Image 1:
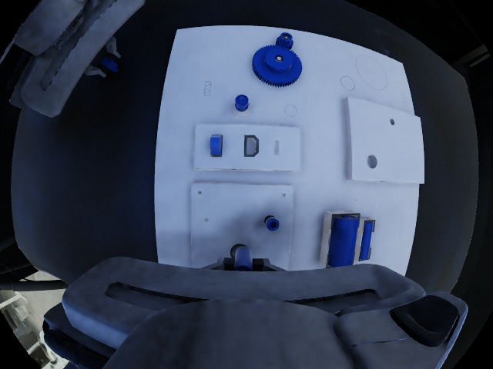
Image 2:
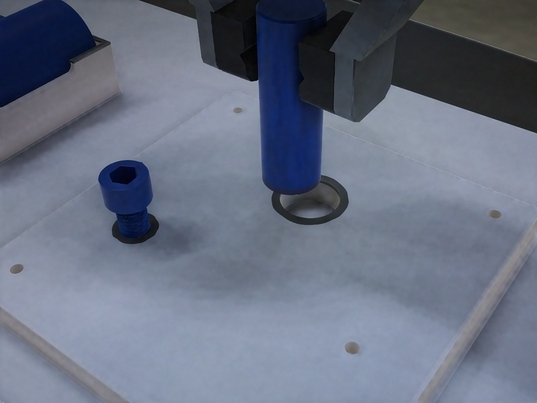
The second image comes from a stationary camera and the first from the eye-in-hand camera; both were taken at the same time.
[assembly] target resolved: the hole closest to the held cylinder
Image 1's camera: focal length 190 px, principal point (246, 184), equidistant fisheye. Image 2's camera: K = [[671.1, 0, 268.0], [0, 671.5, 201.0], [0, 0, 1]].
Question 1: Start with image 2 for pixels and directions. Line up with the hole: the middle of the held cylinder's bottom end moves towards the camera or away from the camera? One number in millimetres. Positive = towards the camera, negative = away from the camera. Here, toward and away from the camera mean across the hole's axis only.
-1

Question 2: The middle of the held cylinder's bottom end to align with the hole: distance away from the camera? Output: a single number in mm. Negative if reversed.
1

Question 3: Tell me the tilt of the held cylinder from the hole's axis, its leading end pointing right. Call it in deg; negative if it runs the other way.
0
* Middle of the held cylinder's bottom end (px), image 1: (243, 252)
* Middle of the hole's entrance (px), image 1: (240, 253)
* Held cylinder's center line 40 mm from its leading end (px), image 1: (243, 269)
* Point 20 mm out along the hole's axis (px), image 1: (239, 260)
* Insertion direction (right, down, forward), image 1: [-0.02, -0.02, 1.00]
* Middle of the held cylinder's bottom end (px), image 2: (291, 177)
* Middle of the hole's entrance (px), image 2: (309, 197)
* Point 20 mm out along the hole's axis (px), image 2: (311, 140)
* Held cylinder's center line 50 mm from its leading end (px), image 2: (291, 5)
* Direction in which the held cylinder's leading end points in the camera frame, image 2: [0.02, 0.75, 0.66]
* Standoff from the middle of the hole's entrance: 8 mm
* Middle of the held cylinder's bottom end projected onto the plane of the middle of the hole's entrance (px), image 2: (291, 200)
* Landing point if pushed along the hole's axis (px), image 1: (243, 250)
